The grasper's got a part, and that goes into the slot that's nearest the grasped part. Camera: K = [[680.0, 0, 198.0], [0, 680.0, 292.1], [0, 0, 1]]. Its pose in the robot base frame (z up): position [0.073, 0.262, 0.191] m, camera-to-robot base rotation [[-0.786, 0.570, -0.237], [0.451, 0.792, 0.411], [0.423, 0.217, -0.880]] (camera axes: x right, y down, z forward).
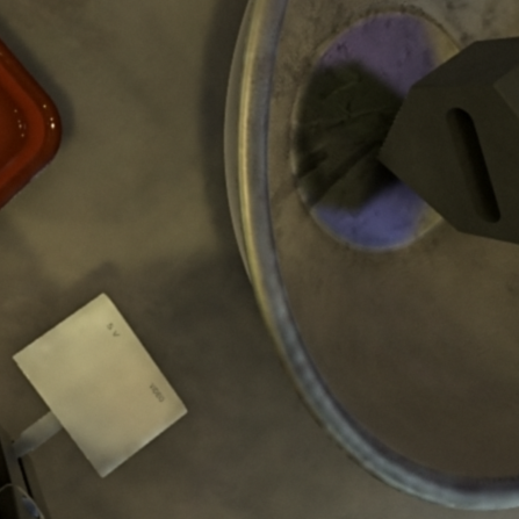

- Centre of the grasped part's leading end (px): (145, 353)
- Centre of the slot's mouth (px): (473, 167)
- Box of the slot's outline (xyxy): [446, 107, 500, 222]
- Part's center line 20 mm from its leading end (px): (80, 402)
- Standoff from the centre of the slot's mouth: 10.8 cm
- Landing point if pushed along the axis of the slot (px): (447, 131)
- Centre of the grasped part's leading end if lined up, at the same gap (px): (176, 394)

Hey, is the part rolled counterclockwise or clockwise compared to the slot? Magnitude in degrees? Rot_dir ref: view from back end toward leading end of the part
16 degrees counterclockwise

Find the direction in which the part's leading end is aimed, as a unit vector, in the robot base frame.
[-1.00, -0.01, 0.01]

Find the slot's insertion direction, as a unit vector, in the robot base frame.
[-1.00, 0.00, 0.00]

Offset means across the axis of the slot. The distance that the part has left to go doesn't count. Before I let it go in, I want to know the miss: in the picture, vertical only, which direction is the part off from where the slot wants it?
Up

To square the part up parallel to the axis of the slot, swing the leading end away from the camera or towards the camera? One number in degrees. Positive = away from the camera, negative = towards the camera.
1

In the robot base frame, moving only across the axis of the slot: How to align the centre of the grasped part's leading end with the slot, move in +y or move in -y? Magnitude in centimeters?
1.2 cm +y
